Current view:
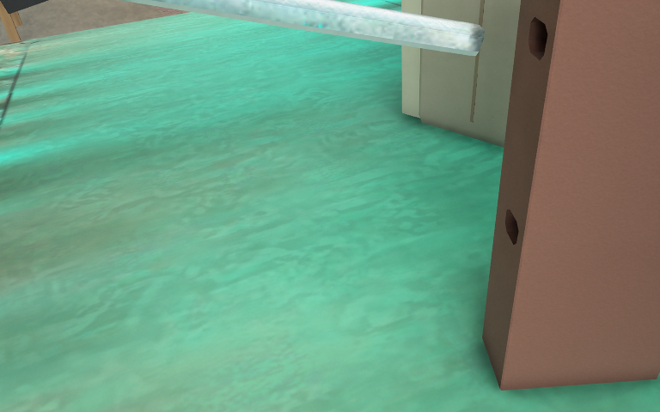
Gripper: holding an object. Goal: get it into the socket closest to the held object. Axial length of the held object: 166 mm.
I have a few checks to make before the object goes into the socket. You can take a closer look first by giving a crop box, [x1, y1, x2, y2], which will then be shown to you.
[330, 0, 560, 230]
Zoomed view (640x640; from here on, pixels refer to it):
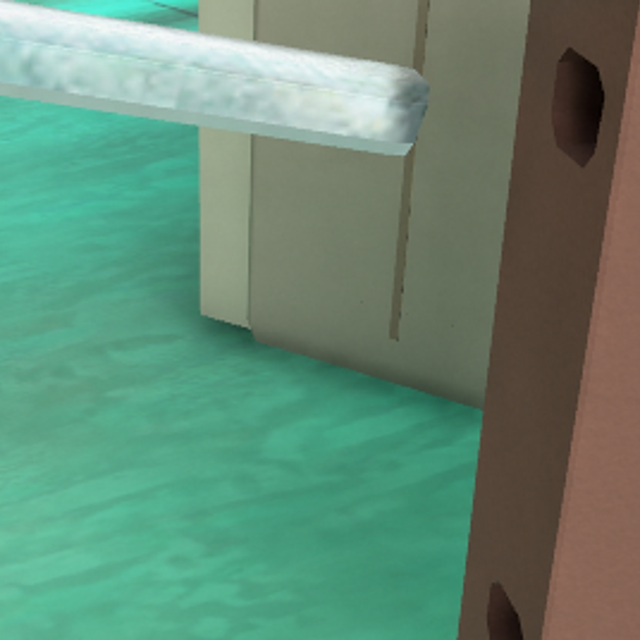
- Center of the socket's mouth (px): (576, 108)
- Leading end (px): (410, 113)
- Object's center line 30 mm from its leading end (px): (99, 60)
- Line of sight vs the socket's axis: 69.3°
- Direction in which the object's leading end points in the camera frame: [0.99, 0.12, 0.12]
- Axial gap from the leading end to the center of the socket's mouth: 13.1 mm
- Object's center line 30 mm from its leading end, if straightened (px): (92, 142)
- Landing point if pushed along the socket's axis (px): (550, 100)
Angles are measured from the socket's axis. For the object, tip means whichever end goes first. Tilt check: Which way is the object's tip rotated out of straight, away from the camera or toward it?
The tip is rotated 4.7° away from the camera.
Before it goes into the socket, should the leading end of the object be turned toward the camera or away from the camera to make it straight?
toward
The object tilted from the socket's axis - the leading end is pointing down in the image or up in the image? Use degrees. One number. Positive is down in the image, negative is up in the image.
13.7
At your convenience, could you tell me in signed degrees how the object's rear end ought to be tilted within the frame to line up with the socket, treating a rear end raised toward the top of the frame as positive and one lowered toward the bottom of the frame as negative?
-13.7°
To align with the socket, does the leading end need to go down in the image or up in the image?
Down
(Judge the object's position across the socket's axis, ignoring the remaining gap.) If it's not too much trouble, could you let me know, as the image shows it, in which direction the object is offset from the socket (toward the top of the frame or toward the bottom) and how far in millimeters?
Toward the top of the frame, 0.9 mm
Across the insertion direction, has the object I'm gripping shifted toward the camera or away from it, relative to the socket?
It has shifted away from the camera.
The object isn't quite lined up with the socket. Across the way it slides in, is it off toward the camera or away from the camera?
away
